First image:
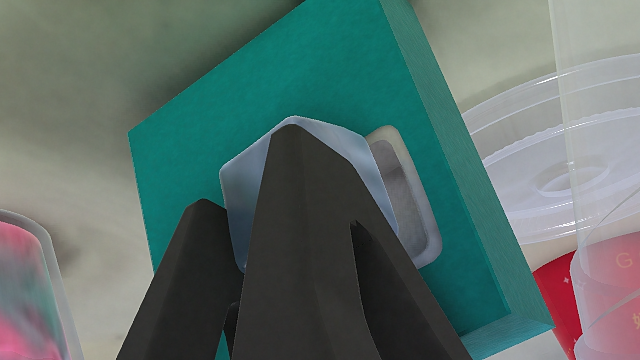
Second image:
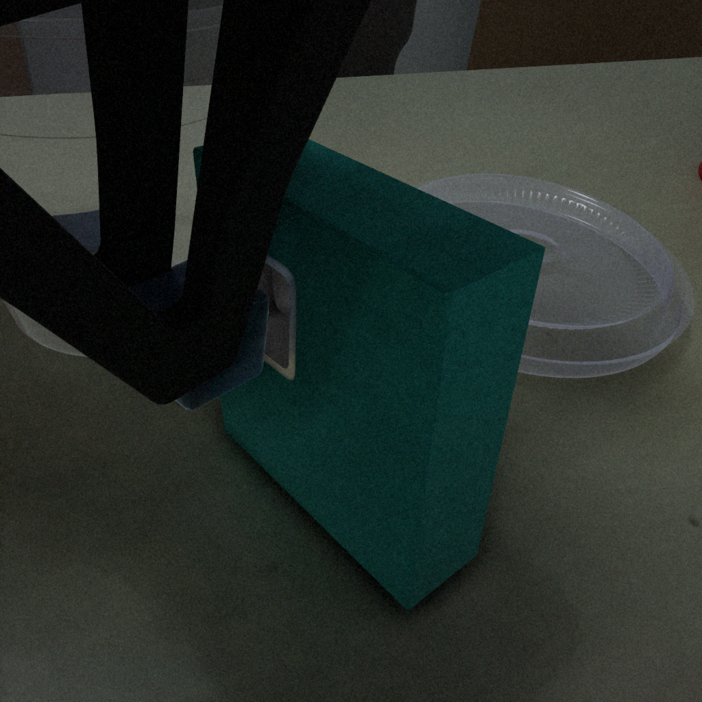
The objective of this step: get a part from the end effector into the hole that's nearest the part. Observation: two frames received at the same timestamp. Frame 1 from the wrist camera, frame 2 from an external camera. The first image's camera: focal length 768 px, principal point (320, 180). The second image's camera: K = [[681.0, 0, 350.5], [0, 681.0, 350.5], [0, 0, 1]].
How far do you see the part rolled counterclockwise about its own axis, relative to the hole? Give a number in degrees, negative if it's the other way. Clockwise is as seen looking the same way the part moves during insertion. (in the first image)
-3.0
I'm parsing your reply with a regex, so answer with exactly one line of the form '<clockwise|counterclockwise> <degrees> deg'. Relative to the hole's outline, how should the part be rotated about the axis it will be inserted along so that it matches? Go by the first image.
counterclockwise 3.0 deg
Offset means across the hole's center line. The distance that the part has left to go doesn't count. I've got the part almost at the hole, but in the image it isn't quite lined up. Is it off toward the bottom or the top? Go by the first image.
top
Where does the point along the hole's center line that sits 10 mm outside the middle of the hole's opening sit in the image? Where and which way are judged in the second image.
(207, 323)
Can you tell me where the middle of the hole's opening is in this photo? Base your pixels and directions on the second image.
(255, 304)
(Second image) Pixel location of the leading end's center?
(238, 312)
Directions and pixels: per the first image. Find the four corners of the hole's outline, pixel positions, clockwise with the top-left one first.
(288, 195), (389, 133), (433, 247), (321, 306)
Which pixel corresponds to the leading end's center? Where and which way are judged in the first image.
(344, 210)
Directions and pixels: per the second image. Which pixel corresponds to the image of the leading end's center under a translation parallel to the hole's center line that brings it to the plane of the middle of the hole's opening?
(254, 305)
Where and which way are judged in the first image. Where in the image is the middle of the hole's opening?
(355, 219)
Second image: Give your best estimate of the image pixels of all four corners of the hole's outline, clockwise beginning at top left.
(219, 231), (288, 278), (291, 376), (228, 324)
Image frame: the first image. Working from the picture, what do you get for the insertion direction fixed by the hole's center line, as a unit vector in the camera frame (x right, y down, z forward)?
[0.56, 0.25, 0.79]
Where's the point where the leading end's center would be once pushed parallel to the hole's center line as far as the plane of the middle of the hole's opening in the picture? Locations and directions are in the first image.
(356, 215)
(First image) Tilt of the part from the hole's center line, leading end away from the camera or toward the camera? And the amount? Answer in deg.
toward, 4.3 deg
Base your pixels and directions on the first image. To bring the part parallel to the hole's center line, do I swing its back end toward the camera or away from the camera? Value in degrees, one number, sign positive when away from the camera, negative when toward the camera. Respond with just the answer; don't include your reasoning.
-4.3
